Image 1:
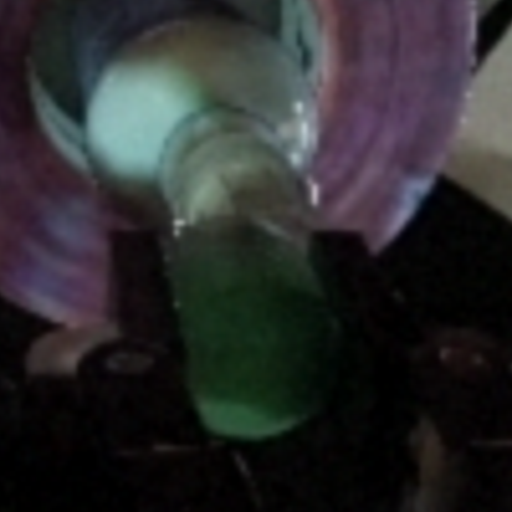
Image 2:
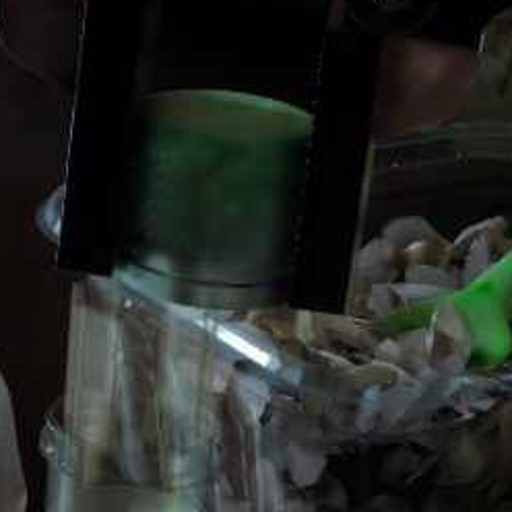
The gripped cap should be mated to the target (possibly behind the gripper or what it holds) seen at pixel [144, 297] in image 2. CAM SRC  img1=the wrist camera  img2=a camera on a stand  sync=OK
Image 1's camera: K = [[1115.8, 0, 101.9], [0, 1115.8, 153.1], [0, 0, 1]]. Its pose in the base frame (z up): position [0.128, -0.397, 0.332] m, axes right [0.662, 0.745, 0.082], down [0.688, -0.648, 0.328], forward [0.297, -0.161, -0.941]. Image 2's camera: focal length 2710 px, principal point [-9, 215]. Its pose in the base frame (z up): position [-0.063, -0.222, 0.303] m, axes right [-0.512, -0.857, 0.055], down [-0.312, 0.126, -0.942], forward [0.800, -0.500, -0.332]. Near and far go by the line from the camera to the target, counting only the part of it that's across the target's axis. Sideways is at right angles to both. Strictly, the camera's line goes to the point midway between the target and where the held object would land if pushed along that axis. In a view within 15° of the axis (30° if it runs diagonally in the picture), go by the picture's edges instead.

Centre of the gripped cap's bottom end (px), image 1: [227, 287]
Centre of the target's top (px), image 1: [274, 263]
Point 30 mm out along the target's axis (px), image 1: [326, 359]
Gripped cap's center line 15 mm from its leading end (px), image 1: [245, 336]
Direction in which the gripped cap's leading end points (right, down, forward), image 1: [-0.06, -0.34, 0.94]
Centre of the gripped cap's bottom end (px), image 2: [207, 277]
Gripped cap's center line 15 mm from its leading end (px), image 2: [220, 170]
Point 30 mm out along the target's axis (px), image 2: [162, 80]
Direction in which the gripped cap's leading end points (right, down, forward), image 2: [-0.08, 0.94, 0.32]
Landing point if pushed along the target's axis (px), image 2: [206, 298]
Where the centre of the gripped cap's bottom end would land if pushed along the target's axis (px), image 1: [224, 279]

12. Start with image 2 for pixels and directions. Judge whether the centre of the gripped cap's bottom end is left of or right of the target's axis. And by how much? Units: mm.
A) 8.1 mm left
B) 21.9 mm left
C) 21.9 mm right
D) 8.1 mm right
D

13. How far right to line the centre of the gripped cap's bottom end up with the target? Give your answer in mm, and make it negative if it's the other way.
-8.1

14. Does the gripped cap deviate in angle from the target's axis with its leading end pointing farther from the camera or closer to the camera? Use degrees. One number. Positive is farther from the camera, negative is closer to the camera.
-1

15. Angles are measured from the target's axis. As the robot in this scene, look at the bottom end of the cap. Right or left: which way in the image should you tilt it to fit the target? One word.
right

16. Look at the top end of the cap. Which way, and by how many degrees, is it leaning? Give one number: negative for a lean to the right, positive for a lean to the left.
-2°
